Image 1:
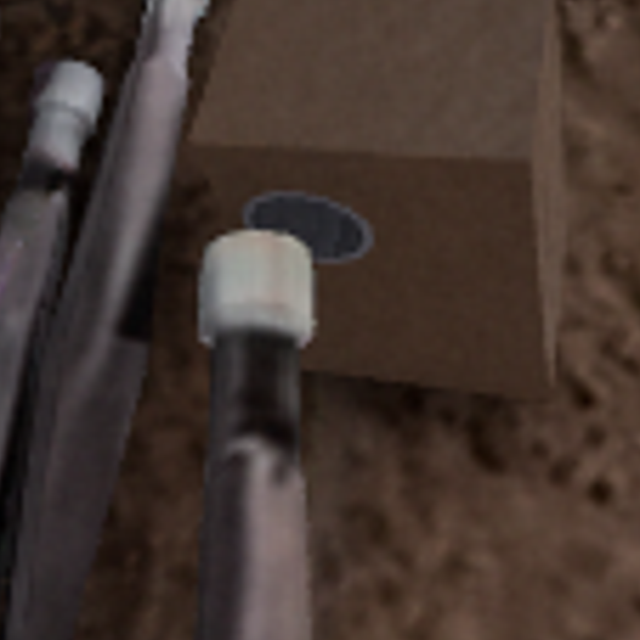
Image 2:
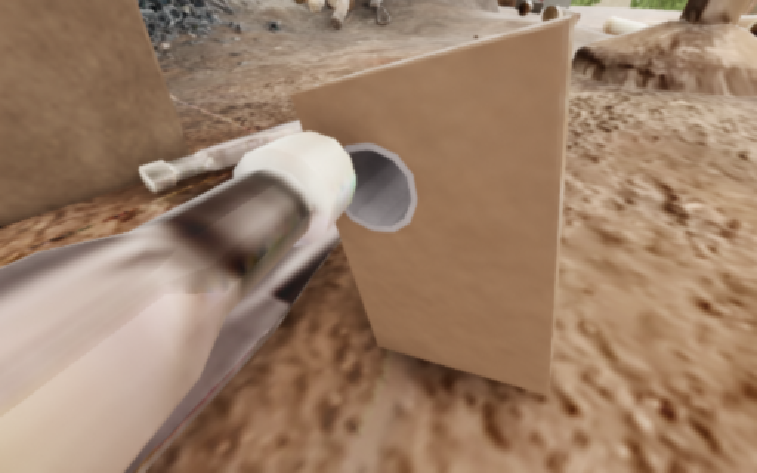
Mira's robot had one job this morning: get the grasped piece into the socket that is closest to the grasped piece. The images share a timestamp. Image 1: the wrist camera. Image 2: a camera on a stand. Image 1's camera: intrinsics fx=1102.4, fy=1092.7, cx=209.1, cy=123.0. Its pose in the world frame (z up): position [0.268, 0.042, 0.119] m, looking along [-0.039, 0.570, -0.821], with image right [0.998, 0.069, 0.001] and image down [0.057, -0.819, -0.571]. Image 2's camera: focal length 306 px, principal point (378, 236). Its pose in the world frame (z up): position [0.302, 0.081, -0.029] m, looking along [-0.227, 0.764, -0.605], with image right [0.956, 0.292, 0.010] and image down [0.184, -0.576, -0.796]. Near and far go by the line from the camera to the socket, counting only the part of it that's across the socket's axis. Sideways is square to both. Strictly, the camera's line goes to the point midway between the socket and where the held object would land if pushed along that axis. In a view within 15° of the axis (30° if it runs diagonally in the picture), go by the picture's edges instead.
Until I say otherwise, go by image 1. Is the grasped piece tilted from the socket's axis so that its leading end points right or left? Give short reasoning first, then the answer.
Leading end at (256, 254)
50 mm back along its center line: (253, 522)
If it were straight, that would be at (183, 522)
The difference has a component of 67.6 px right
At about 6.44 px/mm, that's 67.6 / 6.44 = 10.5 mm
Its rear end leans asin(10.5 / 50) = 12° that way, so its leading end points left
Answer: Left
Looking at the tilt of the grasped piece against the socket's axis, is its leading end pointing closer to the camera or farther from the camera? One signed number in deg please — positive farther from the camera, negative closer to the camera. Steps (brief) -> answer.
If it were straight, the grasped piece would be seen about 62° from end-on
It's seen about 56° from end-on
Its rear end leans 62 - 56 = 6° closer to the camera, so its leading end points farther from the camera
Answer: 6
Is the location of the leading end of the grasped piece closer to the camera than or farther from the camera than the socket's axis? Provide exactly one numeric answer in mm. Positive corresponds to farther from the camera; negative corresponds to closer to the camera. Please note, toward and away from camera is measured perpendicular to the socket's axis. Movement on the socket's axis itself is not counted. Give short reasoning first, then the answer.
Image 1: leading end at (256, 254), socket at (306, 228)
Image 2: leading end at (317, 173), socket at (371, 190)
Let g be the gap along the axis, d the offset away from image 1's camera, and s the offset to the right in image 1
s ≈ -7.9 mm
In image 1 it looks 6.8 mm out along the axis: 0.87 g + 0.49 d + 0.01 s = 6.8
In image 2 it looks -11.0 mm across the axis (down is positive): 0.61 d + 0.79 s = -11.0
Solving: g = 12.3 mm, d = -7.8 mm
Answer: -7.8
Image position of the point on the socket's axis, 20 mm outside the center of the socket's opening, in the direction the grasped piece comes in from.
(284, 319)
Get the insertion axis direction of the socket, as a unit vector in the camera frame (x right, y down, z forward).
[0.26, -0.79, 0.55]
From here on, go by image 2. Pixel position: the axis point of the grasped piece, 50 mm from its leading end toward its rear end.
(89, 347)
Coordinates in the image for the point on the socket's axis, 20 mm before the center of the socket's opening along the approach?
(327, 229)
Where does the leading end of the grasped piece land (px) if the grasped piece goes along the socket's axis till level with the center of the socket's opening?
(346, 155)
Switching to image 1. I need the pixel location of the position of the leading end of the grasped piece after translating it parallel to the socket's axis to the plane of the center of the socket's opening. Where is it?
(272, 198)
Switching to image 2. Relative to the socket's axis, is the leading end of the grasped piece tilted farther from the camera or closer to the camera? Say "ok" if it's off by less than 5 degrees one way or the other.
Farther
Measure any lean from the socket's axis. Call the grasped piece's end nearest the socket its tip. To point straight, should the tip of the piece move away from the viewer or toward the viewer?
toward
